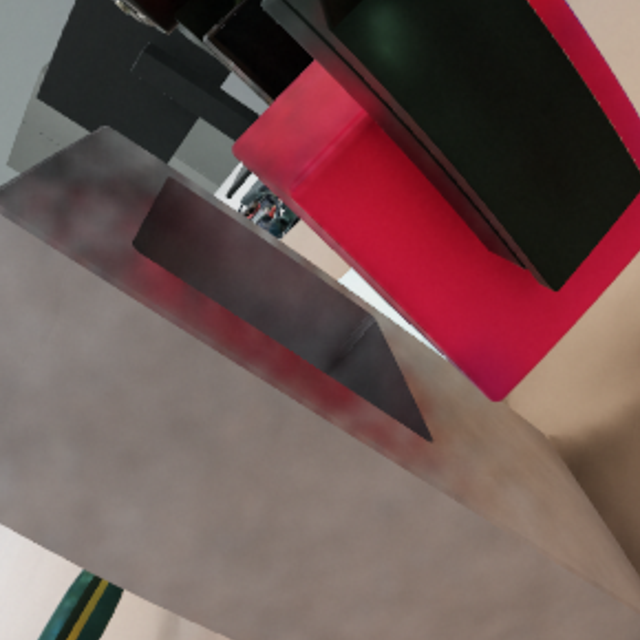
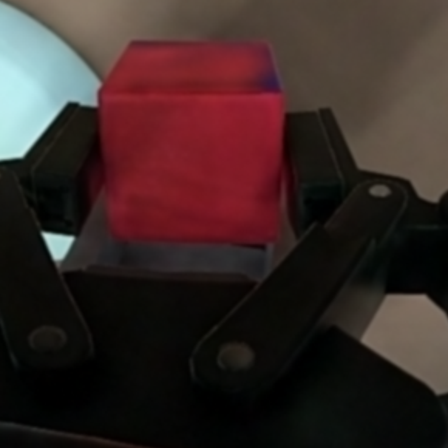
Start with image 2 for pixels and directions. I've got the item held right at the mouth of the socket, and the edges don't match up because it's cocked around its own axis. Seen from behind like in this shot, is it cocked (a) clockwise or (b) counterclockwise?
b
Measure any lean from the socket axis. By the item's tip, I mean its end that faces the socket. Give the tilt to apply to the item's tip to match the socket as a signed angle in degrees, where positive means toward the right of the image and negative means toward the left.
-7°
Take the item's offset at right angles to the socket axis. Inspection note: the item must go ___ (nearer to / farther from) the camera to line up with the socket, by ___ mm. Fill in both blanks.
Nearer to, 7.2 mm
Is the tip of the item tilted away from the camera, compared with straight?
No
